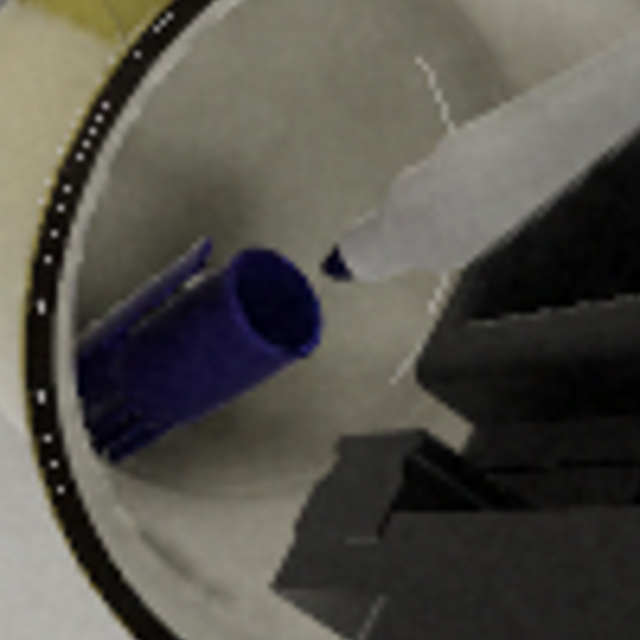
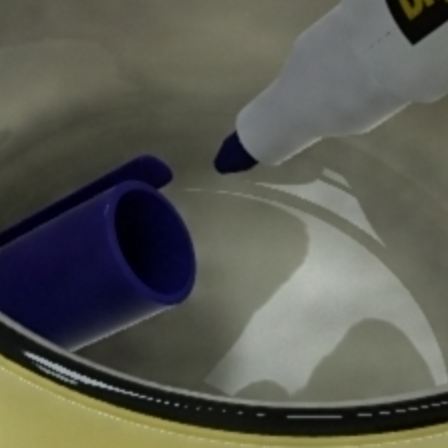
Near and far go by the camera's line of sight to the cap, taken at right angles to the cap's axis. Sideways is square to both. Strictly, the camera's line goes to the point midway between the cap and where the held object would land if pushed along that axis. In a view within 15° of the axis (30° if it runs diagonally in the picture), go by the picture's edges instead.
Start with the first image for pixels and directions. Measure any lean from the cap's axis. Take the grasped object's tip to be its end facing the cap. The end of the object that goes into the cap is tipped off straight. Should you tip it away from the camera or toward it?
toward
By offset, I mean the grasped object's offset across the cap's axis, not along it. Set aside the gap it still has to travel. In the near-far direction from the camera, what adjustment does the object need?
Move it farther from the camera.
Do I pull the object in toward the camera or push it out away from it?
Push it out away from the camera, 4.4 mm.
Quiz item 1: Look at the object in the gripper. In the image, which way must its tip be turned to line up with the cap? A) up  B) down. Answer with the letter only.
B
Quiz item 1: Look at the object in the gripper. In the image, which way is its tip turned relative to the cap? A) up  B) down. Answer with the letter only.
A
